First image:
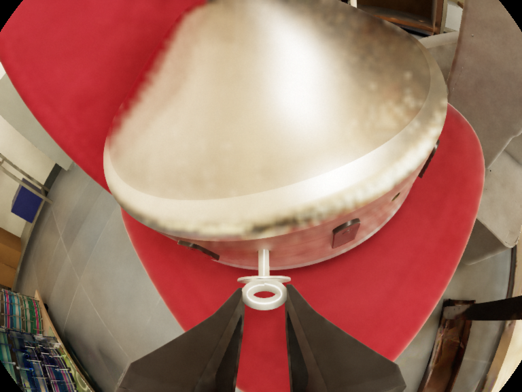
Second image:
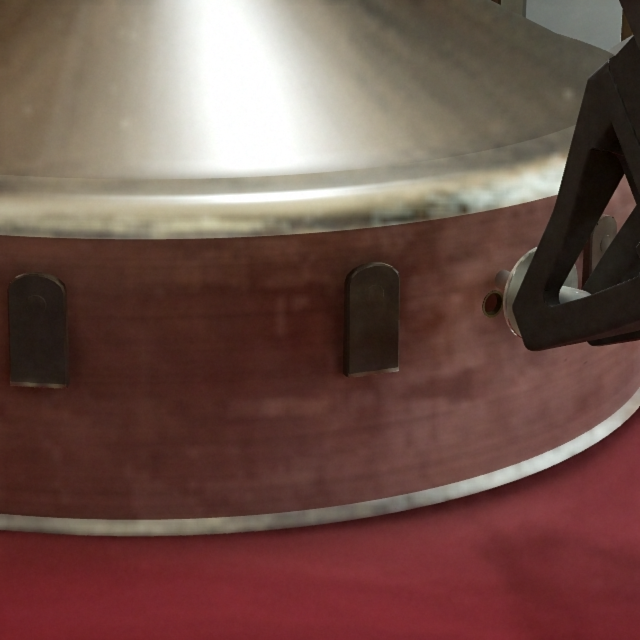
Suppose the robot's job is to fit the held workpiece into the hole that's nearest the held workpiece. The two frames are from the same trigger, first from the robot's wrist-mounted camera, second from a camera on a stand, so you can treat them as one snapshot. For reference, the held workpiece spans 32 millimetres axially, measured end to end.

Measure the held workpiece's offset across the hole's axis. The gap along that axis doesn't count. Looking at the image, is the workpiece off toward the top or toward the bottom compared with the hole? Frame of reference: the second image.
It's off toward the top of the image.
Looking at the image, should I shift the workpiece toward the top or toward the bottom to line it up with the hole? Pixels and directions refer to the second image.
Shift it toward the bottom of the image.
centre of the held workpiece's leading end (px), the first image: (263, 250)
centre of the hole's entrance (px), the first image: (263, 252)
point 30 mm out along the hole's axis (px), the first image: (265, 305)
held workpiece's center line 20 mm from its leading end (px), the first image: (264, 288)
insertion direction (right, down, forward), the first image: [-0.02, -0.88, 0.48]
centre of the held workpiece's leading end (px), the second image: (501, 279)
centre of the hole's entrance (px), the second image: (493, 304)
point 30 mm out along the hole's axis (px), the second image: (568, 332)
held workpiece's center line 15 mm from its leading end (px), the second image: (538, 292)
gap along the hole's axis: 0.1 cm
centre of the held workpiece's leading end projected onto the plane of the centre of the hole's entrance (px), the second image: (499, 278)
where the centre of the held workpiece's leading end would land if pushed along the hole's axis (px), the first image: (263, 248)
